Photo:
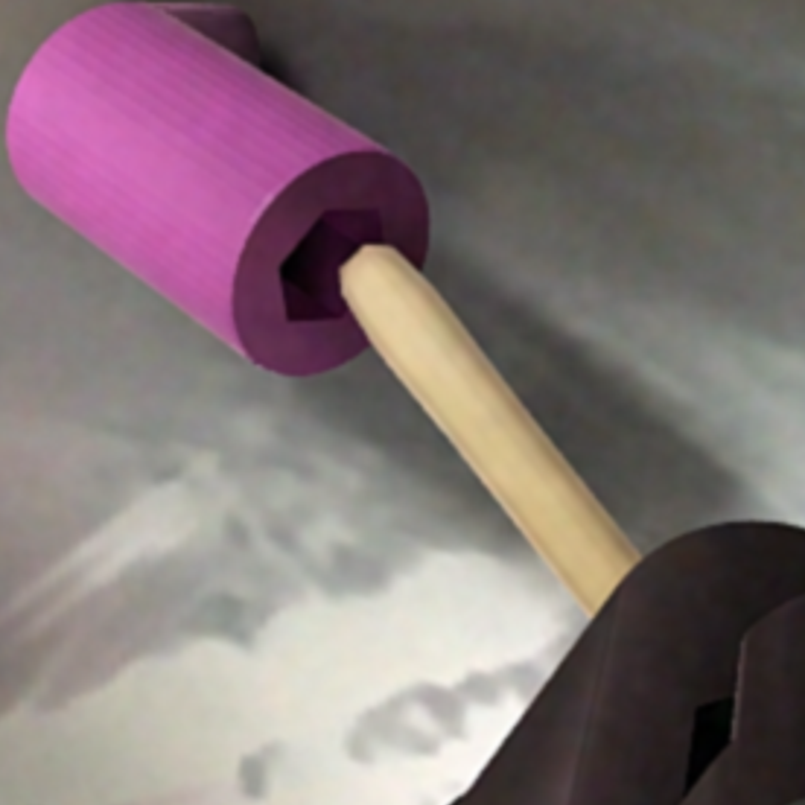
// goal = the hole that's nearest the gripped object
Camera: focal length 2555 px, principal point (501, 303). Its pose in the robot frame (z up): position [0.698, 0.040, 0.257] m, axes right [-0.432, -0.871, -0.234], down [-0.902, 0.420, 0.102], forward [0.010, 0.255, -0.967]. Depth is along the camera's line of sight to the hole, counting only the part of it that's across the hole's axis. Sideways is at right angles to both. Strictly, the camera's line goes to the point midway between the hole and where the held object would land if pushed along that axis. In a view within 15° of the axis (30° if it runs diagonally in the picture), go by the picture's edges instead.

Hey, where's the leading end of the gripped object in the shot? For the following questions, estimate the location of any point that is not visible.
(360, 262)
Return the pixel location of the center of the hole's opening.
(333, 265)
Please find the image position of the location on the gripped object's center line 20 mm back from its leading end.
(470, 401)
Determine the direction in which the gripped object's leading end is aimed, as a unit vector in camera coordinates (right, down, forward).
[-0.48, -0.58, 0.65]
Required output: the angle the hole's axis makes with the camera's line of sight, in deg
47
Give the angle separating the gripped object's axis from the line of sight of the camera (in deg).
47
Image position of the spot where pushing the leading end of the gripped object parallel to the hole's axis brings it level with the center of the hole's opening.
(350, 254)
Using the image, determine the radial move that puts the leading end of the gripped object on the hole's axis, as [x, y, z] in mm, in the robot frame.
[-0.2, 1.4, 1.2]
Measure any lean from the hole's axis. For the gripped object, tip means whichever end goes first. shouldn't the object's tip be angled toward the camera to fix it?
yes
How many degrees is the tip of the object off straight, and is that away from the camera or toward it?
2°, away from the camera
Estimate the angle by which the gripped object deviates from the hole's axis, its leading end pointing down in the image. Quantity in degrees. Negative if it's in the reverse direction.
-13
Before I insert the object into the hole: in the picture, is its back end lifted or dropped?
Dropped
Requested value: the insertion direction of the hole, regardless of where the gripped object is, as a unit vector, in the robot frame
[0.66, 0.55, -0.51]
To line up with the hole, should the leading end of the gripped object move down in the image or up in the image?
Down
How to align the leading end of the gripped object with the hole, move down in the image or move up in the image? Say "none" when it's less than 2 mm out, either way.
none
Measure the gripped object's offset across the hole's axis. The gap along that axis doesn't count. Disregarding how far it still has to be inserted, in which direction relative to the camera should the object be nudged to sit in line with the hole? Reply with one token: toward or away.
toward
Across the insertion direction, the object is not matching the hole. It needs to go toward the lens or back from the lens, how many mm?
Toward the lens, 1.0 mm.
